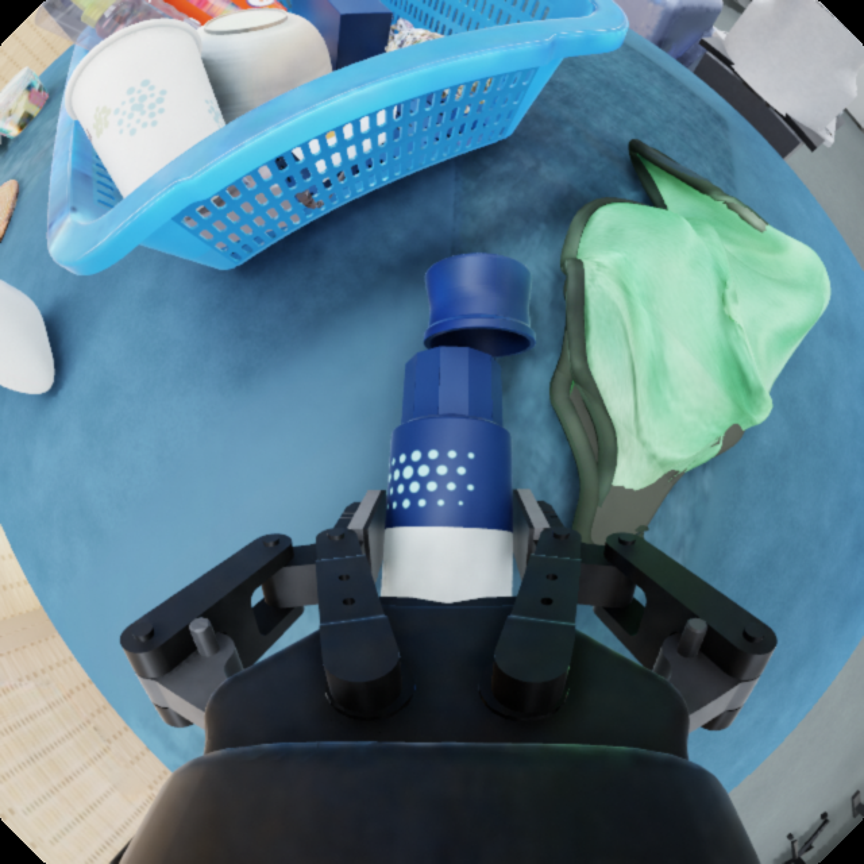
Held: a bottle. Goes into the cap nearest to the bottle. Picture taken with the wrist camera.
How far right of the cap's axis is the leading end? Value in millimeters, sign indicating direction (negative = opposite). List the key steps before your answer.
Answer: Leading end at (452, 370), cap at (479, 344)
Gap along the axis ≈ 10.1 mm
Pushed straight in, it lands at (453, 348)
Its miss has a component of 26.7 px left
Scale that way ≈ 2.32 px/mm
Offset = 26.7 / 2.32 = 11.5 mm
=> -11.5

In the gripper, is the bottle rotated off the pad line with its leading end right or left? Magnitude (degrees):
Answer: right, 2°

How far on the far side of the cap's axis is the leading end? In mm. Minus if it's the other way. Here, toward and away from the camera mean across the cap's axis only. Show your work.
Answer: Leading end at (452, 370), cap at (479, 344)
Gap along the axis ≈ 10.1 mm
Pushed straight in, it lands at (453, 348)
Its miss has a component of 3.5 px farther from the camera
Scale that way ≈ 0.64 px/mm
Offset = 3.5 / 0.64 = 5.5 mm
=> 5.5

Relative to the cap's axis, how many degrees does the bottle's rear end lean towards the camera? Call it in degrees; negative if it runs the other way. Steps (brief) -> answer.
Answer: If it were straight, the bottle would be seen about 77° from end-on
It's seen about 62° from end-on
Its rear end leans 77 - 62 = 15° closer to the camera, so its leading end points farther from the camera
=> 15

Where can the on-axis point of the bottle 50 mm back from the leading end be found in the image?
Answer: (450, 484)

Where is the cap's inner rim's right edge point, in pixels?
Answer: (530, 345)

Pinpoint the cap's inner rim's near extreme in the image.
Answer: (481, 328)

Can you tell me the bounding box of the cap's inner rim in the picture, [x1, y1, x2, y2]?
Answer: [429, 329, 530, 357]

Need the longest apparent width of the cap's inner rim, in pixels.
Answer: 101 px

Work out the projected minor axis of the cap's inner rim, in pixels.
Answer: 28 px

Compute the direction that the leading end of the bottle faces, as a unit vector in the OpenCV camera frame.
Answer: [0.04, -0.94, 0.33]

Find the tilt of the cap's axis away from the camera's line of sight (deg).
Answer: 74°
